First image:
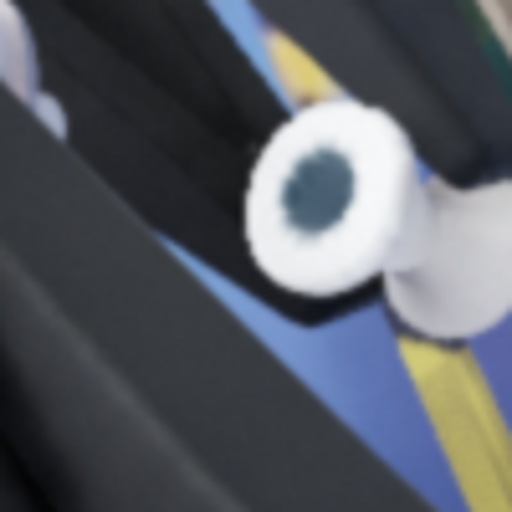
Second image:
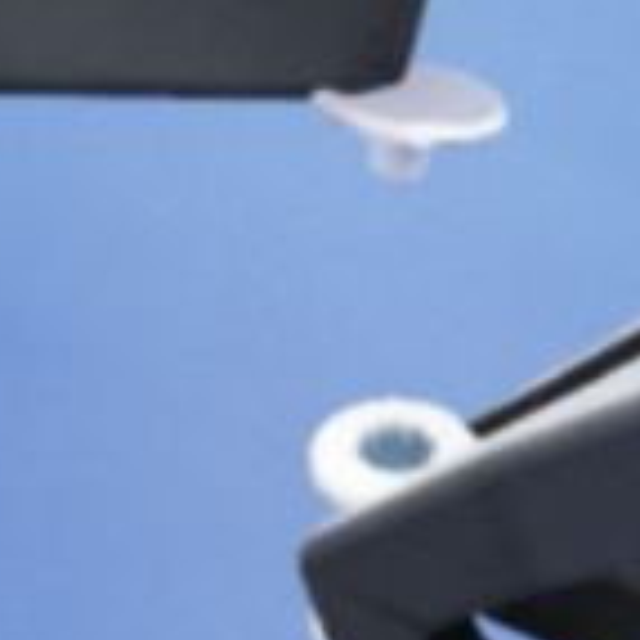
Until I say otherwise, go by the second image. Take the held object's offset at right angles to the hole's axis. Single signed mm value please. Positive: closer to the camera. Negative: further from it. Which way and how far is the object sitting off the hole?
-2.6
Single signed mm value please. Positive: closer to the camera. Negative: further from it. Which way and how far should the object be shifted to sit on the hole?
2.6
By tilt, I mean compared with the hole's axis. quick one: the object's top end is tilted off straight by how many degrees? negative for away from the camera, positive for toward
-9°
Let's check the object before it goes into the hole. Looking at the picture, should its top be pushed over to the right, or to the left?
Left
